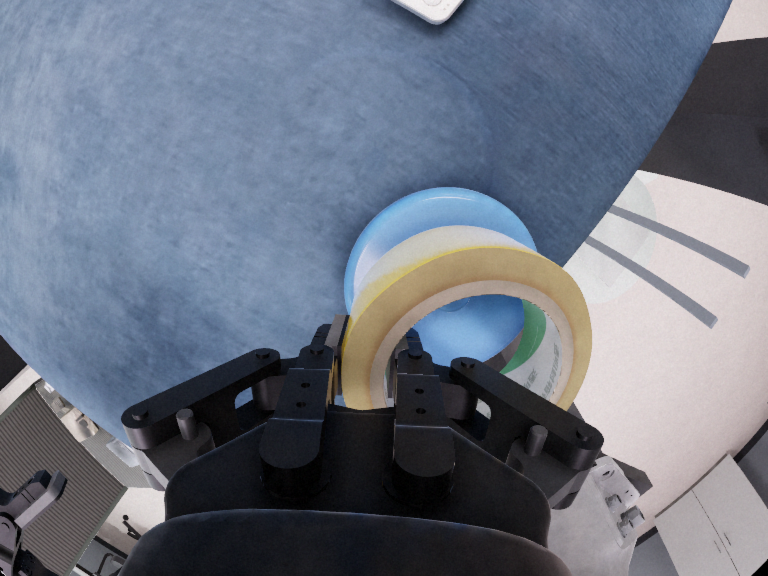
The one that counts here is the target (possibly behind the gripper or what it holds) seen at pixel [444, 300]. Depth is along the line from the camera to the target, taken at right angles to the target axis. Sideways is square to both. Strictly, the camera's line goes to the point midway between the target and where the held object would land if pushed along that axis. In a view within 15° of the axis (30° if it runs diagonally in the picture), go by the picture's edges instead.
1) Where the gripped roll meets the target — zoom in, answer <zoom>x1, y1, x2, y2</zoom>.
<zoom>290, 150, 610, 470</zoom>
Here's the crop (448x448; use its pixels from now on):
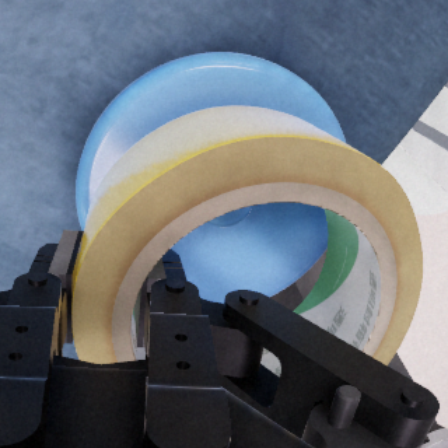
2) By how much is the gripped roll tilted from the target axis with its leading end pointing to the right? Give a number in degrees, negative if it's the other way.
-3
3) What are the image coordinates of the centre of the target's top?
(216, 210)
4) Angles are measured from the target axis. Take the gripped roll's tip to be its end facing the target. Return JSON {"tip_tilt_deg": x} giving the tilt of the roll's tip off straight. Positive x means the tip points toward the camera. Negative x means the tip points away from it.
{"tip_tilt_deg": -3}
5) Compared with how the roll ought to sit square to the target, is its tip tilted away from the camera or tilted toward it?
Away from the camera
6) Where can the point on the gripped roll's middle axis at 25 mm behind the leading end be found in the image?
(246, 284)
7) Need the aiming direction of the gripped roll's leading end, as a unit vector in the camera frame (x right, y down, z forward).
[-0.01, -0.34, 0.94]
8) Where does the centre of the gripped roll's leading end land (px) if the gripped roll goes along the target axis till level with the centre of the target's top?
(228, 241)
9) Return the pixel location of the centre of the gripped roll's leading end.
(230, 250)
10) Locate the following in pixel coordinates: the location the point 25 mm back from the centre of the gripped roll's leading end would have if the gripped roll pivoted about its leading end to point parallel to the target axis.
(243, 288)
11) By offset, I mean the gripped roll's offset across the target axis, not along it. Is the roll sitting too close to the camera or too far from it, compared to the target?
Too far
